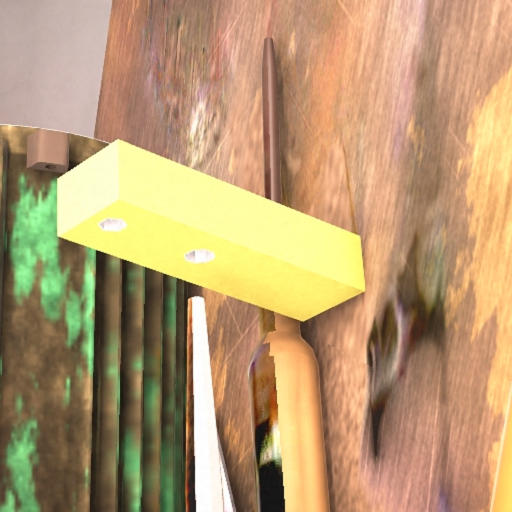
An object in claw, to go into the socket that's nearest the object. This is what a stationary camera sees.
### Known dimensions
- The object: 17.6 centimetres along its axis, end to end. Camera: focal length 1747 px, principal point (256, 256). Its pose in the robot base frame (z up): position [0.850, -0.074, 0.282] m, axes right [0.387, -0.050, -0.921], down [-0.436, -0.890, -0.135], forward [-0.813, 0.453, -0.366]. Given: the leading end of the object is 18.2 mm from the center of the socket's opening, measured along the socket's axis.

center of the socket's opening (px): (199, 256)
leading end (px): (196, 300)
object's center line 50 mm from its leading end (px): (201, 435)
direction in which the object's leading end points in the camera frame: [-0.05, -0.89, 0.45]
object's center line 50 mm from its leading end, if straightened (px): (201, 435)
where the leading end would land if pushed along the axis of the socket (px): (194, 253)
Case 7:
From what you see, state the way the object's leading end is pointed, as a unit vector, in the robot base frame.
[0.01, 1.00, 0.01]
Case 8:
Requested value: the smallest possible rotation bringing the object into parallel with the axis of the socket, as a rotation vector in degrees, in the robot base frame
[0, 0, 0]
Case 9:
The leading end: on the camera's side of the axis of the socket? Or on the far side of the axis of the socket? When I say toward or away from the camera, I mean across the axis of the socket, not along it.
camera's side
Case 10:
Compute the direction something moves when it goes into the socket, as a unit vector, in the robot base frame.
[0.00, 1.00, 0.00]
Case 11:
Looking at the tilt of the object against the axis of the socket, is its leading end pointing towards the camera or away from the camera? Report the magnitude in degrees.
0 degrees
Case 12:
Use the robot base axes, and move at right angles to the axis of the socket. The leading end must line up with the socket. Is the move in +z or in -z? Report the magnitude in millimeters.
-z, 2.6 mm
